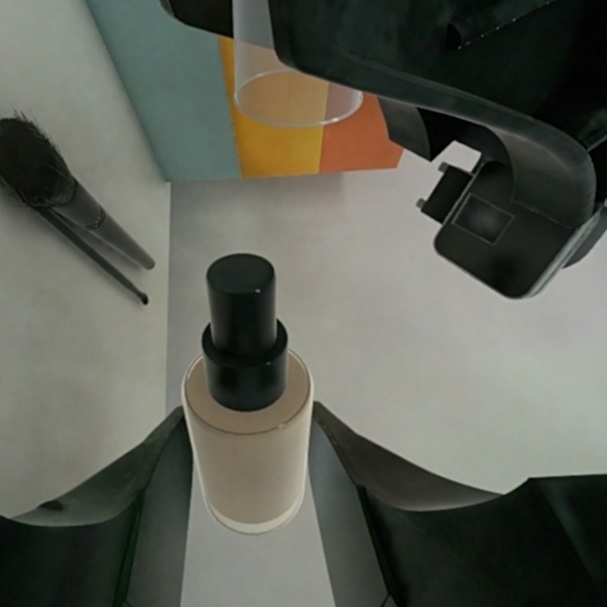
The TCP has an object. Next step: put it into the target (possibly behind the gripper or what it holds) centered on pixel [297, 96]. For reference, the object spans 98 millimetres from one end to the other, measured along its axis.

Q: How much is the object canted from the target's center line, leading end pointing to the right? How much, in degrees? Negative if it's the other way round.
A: -0.5
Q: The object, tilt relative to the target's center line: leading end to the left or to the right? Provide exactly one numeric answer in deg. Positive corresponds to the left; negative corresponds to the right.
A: 0.5
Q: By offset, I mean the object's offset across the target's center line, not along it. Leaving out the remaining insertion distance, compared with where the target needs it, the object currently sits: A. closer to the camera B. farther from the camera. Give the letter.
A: A
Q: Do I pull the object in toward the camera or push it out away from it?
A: Push it out away from the camera, 8.7 mm.
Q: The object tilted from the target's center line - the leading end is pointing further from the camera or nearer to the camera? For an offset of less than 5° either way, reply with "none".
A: further
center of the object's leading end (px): [240, 270]
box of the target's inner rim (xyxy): [238, 71, 358, 125]
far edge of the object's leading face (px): [241, 250]
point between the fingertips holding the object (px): [246, 400]
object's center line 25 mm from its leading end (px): [245, 348]
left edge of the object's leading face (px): [204, 270]
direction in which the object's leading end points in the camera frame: [-0.03, -0.74, -0.67]
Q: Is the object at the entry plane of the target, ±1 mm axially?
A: no
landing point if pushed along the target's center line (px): [231, 121]
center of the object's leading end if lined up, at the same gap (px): [289, 244]
